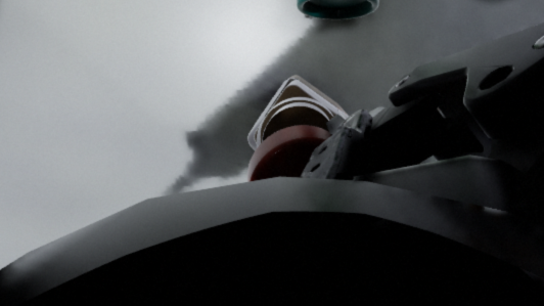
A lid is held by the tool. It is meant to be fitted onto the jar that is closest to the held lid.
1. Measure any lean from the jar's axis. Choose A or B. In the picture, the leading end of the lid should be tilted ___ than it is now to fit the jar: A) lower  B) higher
A

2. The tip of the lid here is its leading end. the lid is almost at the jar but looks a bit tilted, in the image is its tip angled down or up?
its tip is angled up.

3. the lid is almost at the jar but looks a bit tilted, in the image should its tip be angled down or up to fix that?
its tip should be angled down.

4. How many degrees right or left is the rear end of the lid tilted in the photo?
10.0° right.

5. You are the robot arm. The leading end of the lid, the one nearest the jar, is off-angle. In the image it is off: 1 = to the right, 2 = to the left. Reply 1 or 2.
2

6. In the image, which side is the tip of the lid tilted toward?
Left

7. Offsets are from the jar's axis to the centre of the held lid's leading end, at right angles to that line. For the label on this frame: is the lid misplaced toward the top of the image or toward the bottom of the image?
Bottom

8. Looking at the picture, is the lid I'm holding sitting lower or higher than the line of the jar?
lower
